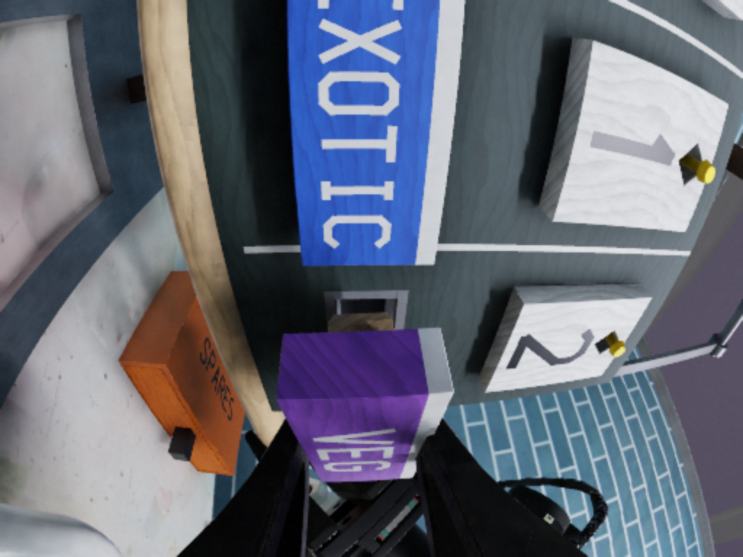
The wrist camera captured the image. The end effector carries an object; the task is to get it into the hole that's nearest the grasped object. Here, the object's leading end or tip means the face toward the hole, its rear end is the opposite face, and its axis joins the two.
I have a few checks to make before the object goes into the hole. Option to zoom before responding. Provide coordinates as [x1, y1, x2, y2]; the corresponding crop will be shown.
[220, 210, 530, 520]
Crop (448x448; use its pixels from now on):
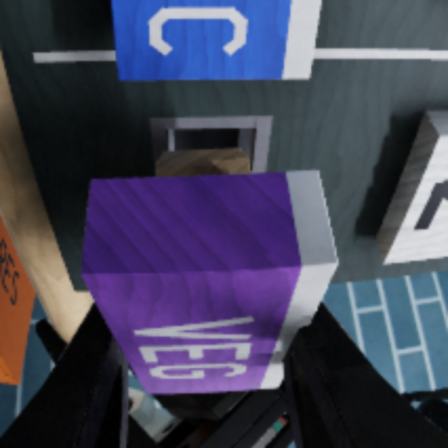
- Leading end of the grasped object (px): (203, 200)
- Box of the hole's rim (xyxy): [167, 129, 255, 238]
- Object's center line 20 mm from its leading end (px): (207, 280)
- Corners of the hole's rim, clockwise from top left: (167, 130), (255, 129), (243, 236), (173, 238)
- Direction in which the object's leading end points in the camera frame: [-0.06, -0.71, 0.71]
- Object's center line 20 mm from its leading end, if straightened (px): (207, 274)
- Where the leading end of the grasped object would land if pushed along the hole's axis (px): (201, 161)

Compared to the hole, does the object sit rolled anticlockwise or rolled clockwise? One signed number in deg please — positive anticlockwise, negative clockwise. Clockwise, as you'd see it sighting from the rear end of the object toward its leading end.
2

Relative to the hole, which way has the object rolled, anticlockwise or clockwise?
Anticlockwise

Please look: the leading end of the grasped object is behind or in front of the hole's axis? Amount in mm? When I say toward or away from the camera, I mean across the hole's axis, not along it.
11 mm in front

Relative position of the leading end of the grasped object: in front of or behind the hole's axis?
In front

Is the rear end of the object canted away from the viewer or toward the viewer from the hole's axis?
Away

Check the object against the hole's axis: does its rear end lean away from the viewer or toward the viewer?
Away
